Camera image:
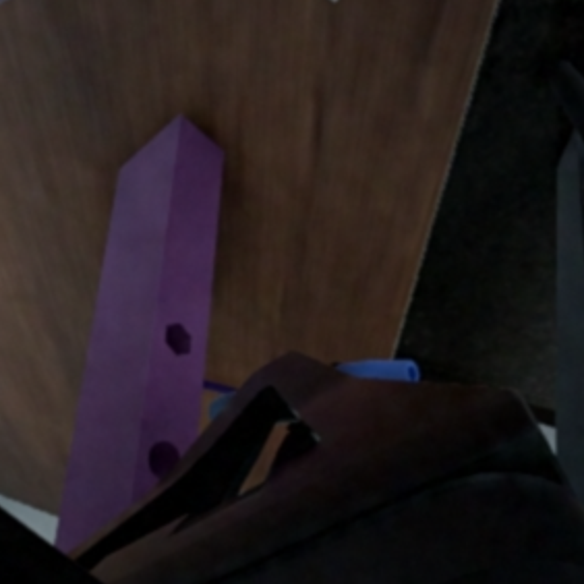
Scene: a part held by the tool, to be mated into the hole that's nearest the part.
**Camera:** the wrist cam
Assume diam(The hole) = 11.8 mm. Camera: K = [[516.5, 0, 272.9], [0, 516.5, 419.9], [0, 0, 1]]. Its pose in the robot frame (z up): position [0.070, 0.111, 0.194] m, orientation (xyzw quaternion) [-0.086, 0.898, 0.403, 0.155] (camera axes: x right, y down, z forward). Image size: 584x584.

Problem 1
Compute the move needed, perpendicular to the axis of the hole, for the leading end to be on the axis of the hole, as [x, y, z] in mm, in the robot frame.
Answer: [-5.2, 6.5, 2.5]

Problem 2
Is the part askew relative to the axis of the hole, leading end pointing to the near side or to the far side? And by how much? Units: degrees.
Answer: far side, 6°

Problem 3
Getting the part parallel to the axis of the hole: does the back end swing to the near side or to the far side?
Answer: far side

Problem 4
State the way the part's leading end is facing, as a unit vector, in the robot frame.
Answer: [0.76, 0.64, -0.12]

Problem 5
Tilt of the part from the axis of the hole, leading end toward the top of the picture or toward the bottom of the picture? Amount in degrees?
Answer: up, 3°

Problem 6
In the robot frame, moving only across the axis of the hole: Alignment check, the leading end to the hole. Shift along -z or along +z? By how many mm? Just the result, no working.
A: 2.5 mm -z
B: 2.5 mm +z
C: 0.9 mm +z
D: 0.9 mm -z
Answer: B

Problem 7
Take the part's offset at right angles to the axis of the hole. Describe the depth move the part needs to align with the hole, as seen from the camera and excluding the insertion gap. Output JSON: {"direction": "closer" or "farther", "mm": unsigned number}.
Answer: {"direction": "farther", "mm": 2.8}

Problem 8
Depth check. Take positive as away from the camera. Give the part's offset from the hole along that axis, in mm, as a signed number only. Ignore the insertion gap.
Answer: -2.8
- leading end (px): (222, 413)
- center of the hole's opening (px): (165, 460)
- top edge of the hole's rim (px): (159, 441)
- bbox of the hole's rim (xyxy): [148, 440, 181, 480]
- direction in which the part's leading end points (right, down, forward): [-0.69, 0.12, 0.71]
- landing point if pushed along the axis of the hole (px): (150, 435)
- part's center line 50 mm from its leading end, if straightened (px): (402, 358)
